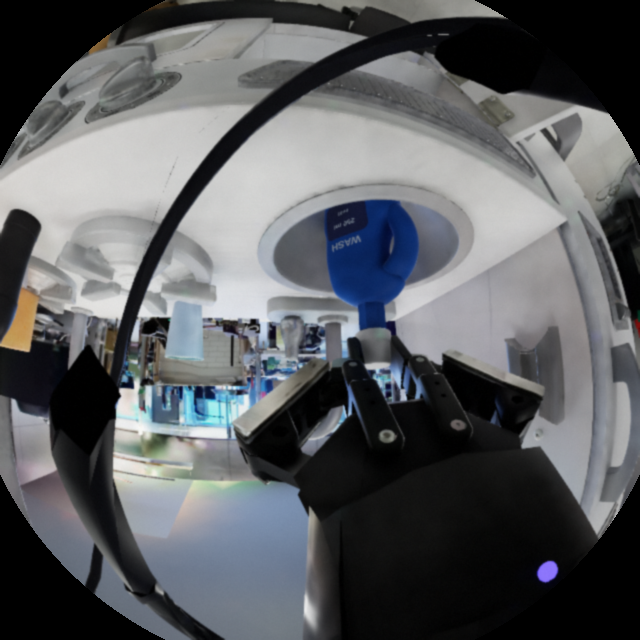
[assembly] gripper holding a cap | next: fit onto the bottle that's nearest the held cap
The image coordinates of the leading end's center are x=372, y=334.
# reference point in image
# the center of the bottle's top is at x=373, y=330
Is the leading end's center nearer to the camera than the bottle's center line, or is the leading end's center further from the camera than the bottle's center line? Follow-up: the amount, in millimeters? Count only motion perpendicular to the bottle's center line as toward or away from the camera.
Hard to tell from this view: probably between 11.0 mm nearer and 5.0 mm further. I'd look again from closer, or from another side.
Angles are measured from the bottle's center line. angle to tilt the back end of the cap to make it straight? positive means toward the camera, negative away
-10°
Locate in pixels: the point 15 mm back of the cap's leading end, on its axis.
x=374, y=355
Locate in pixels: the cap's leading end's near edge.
x=372, y=327
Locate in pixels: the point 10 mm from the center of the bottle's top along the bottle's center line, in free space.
x=374, y=344
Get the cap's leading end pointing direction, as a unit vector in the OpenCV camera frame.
[-0.01, -0.92, 0.40]
